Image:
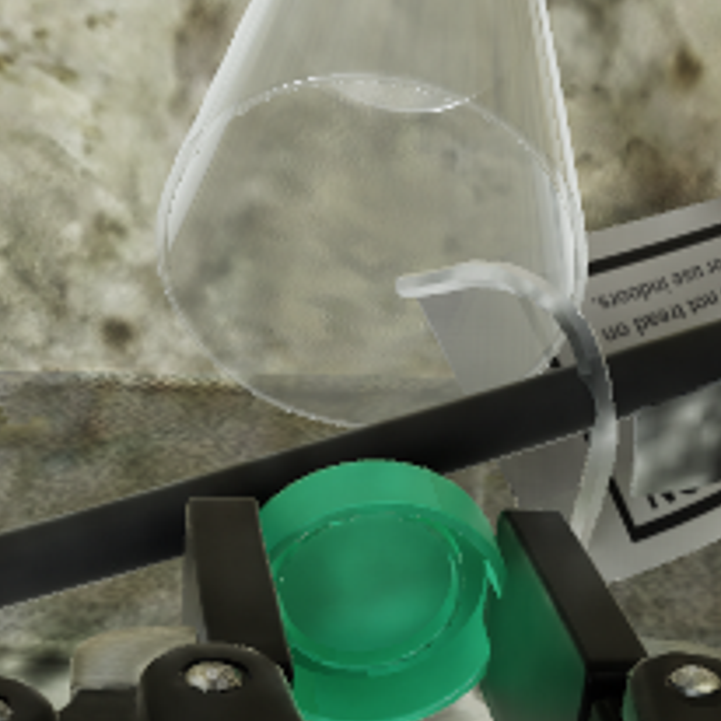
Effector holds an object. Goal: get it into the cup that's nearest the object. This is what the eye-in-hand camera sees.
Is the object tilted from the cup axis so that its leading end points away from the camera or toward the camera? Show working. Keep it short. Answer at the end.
Leading end at (364, 573)
10 mm back along its center line: (375, 627)
If it were straight, that would be at (354, 640)
The difference has a component of 13.4 px toward the camera
At about 6.27 px/mm, that's 13.4 / 6.27 = 2.1 mm
Its back end leans asin(2.1 / 10) = 12° that way, so its leading end points away from the camera
=> Away

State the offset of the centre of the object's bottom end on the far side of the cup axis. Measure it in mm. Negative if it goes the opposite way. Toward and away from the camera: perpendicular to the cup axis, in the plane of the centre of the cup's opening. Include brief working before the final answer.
Leading end at (364, 573), cup at (369, 265)
Gap along the axis ≈ 35.2 mm
Pushed straight in, it lands at (390, 374)
Its miss has a component of 104.9 px away from the camera
Scale that way ≈ 6.43 px/mm
Offset = 104.9 / 6.43 = 16.3 mm
=> 16.3

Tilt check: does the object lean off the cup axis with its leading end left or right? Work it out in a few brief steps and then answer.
Leading end at (364, 573)
10 mm back along its center line: (375, 627)
If it were straight, that would be at (354, 640)
The difference has a component of 18.8 px right
At about 9.36 px/mm, that's 18.8 / 9.36 = 2.0 mm
Its back end leans asin(2.0 / 10) = 12° that way, so its leading end points left
=> Left

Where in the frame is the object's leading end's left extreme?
(229, 568)

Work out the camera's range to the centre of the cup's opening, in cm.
19.2 cm

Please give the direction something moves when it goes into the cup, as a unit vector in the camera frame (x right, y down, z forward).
[0.24, -0.69, 0.68]

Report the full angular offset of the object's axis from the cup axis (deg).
17°
